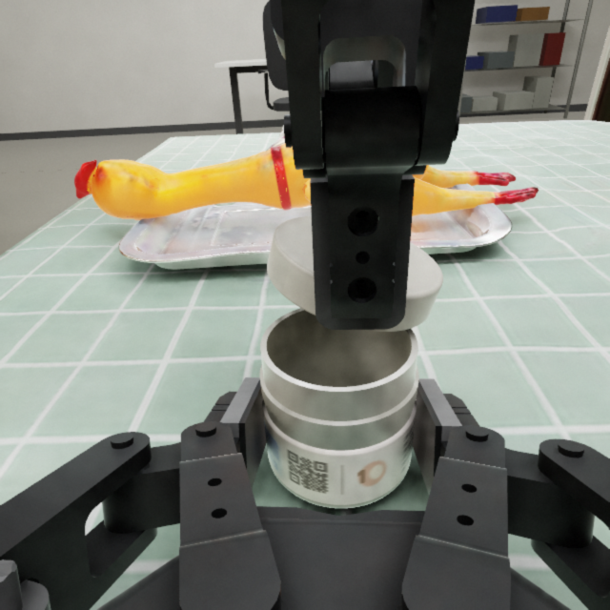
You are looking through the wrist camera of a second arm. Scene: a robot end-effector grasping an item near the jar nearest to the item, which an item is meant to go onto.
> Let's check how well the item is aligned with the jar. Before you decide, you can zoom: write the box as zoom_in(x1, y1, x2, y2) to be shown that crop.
zoom_in(160, 140, 460, 440)
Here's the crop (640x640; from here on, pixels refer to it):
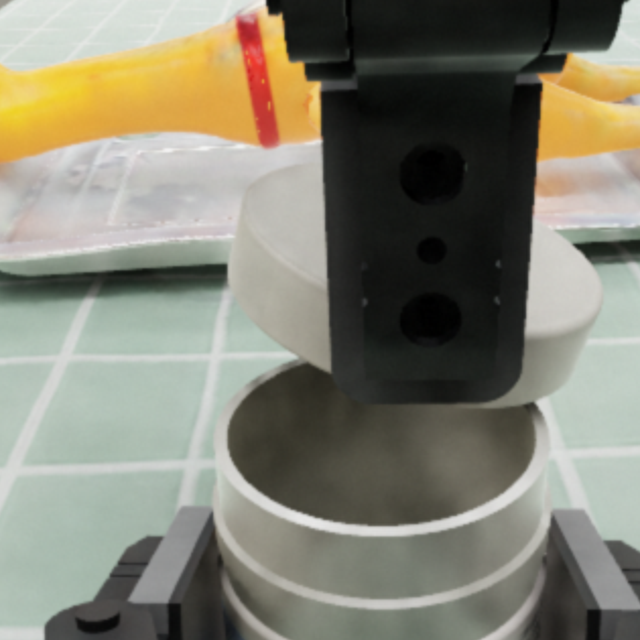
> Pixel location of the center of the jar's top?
(379, 426)
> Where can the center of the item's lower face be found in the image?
(403, 304)
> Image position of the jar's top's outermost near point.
(377, 537)
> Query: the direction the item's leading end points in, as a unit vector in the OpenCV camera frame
[-0.22, 0.84, 0.50]
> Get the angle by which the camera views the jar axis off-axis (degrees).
56°
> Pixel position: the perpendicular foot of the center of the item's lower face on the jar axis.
(378, 365)
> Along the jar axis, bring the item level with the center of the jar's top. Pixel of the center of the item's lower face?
(402, 361)
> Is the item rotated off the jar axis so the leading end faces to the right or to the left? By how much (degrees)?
left, 15°
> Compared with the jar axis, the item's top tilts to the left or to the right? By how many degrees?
right, 15°
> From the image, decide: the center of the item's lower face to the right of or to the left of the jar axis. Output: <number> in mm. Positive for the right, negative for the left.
3.4
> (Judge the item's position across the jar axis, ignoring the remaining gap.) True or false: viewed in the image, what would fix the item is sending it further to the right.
False
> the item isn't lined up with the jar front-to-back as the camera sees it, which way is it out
back, away from the camera
